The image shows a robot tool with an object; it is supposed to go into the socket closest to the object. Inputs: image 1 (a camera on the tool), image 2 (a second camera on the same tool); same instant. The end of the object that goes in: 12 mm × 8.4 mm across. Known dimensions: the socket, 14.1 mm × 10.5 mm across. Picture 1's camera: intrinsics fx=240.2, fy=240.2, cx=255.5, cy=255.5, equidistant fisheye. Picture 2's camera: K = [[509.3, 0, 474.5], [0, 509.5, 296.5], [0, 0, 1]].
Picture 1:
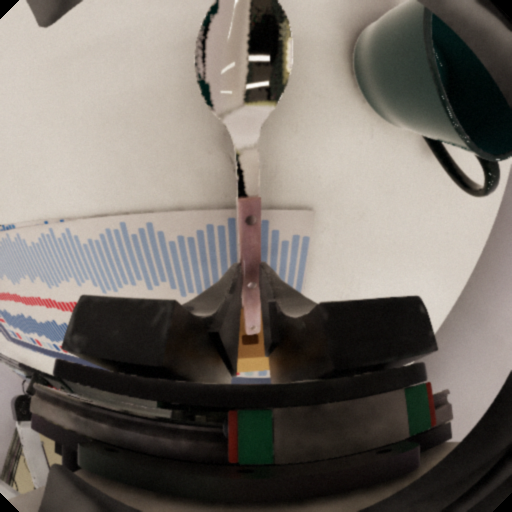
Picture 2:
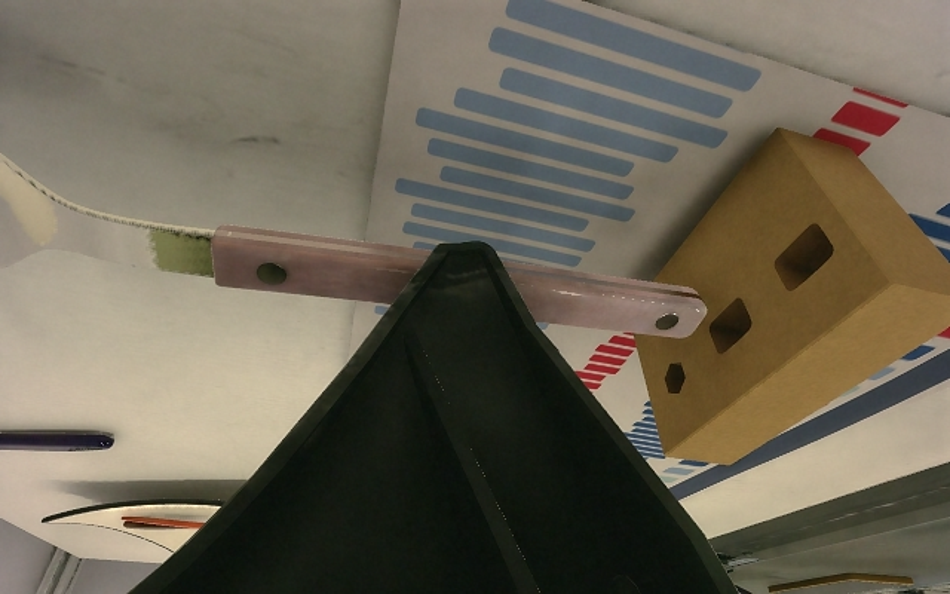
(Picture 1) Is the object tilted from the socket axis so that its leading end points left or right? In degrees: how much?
Right, 0.8°

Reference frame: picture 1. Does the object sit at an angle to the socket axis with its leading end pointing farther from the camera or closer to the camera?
Farther

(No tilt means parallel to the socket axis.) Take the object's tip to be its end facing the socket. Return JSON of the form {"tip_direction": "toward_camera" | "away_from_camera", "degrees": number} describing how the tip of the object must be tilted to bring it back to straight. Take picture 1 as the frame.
{"tip_direction": "toward_camera", "degrees": 3.9}

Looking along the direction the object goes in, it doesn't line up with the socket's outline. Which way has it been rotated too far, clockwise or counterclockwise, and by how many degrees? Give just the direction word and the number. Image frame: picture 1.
counterclockwise 8.5

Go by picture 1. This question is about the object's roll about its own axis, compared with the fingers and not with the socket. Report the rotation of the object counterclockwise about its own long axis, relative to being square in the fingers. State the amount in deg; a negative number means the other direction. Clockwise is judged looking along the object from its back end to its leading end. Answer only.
13.5

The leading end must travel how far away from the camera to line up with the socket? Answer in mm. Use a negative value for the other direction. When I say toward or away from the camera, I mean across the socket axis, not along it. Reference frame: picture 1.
-0.3

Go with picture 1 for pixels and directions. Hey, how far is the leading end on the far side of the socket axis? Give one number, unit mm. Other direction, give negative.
0.3

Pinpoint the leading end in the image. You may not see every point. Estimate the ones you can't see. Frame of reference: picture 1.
[252, 331]

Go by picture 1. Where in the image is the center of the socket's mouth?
[250, 339]

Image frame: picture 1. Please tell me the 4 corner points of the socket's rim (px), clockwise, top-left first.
[241, 335], [258, 334], [259, 343], [242, 345]

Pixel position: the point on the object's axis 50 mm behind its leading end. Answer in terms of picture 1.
[251, 288]

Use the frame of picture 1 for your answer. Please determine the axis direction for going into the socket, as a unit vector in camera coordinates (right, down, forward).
[0.00, 0.83, 0.56]

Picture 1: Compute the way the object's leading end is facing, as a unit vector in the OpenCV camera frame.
[0.01, 0.79, 0.61]

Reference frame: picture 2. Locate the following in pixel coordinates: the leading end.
[699, 314]

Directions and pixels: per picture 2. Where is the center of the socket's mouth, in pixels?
[729, 326]

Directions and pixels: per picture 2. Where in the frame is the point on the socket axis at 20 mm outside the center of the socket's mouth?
[661, 313]

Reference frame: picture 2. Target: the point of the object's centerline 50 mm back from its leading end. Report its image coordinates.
[514, 291]

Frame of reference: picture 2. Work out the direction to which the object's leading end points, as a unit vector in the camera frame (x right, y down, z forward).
[0.97, 0.12, 0.23]

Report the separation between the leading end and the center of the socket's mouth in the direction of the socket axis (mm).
10.4 mm

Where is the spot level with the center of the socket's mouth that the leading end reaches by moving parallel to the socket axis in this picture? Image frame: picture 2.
[733, 321]

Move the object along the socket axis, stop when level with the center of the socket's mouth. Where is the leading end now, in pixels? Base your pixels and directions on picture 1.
[252, 339]
